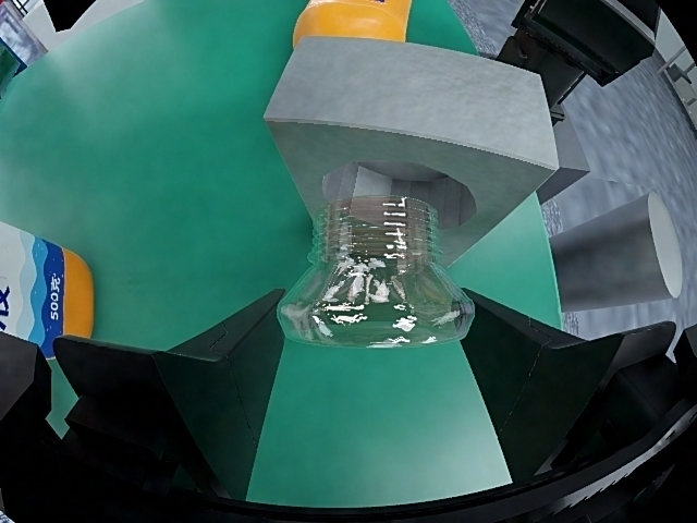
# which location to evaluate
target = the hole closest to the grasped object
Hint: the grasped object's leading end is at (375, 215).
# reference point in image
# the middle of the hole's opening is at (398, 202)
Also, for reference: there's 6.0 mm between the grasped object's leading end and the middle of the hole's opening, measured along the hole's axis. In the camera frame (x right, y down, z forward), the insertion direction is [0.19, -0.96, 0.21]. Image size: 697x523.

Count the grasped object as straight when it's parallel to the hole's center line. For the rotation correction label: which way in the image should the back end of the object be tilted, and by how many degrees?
Left, 10°
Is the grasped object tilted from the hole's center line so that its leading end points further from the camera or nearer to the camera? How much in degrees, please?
nearer, 5 deg
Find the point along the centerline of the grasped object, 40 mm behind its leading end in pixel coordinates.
(376, 330)
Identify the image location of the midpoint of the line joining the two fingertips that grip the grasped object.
(367, 302)
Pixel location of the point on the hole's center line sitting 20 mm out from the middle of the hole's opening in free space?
(389, 256)
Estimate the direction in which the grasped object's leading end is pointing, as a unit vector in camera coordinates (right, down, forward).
[0.00, -0.99, 0.15]
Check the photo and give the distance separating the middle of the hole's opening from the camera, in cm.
10.9 cm
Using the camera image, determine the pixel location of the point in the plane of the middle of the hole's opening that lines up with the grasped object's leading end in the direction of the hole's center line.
(377, 200)
